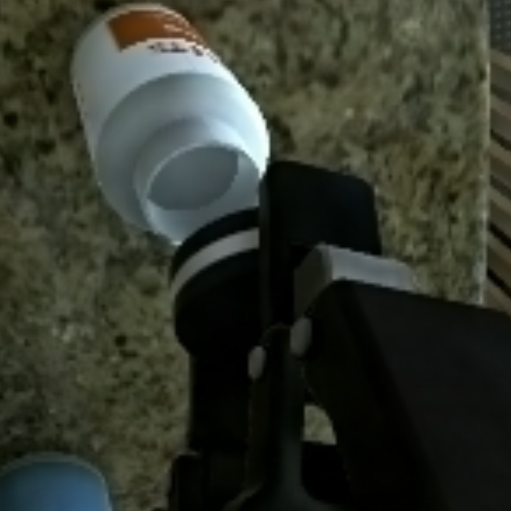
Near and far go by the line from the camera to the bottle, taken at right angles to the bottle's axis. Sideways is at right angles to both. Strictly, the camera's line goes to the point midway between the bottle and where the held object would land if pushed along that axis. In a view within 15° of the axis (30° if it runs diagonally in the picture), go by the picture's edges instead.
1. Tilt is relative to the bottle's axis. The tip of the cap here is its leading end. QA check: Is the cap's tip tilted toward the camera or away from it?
The tip is tilted 14° toward the camera.
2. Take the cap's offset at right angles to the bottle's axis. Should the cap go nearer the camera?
No
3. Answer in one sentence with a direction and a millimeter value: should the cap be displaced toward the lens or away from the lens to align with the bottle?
It should be displaced 5 mm away from the lens.
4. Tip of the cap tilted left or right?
Right
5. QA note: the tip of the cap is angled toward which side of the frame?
Right
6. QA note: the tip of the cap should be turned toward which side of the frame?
Left
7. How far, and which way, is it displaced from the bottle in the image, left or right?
5 mm right
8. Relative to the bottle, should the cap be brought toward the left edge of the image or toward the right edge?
It should be brought toward the left edge.
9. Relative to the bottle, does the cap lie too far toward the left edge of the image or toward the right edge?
It lies too far toward the right edge.
